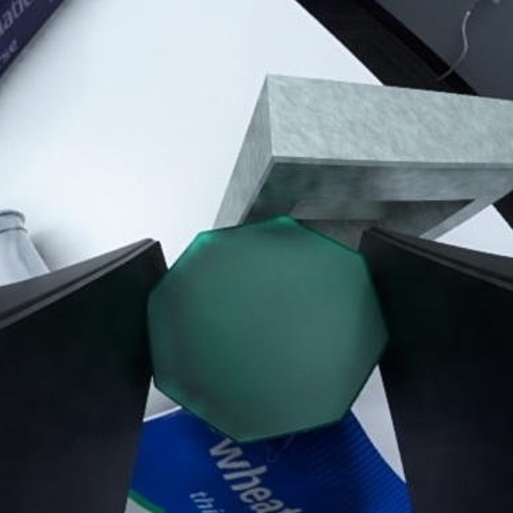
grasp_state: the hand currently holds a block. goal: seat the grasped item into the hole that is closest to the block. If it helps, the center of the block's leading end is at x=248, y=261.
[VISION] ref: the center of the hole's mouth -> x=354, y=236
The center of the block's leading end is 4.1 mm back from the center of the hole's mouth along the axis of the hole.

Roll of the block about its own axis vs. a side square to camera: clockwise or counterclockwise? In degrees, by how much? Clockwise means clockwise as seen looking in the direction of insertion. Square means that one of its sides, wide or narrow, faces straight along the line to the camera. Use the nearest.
Clockwise, 1°
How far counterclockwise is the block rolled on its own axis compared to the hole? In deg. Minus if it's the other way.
+13
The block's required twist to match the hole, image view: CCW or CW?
CW
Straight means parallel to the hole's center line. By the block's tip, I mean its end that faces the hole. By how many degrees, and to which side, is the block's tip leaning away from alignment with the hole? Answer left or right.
10 degrees, left
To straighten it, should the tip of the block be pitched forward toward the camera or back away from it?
The tip should be pitched forward toward the camera.
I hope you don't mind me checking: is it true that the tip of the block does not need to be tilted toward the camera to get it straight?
No
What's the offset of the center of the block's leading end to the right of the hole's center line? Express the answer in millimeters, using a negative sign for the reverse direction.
-24
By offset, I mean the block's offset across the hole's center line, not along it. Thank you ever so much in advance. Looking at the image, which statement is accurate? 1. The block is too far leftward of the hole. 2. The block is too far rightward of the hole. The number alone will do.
1
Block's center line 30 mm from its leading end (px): x=276, y=395
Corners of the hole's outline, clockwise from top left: x=300, y=199, x=478, y=197, x=385, y=256, x=251, y=259
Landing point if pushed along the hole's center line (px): x=248, y=243
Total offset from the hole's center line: 24 mm
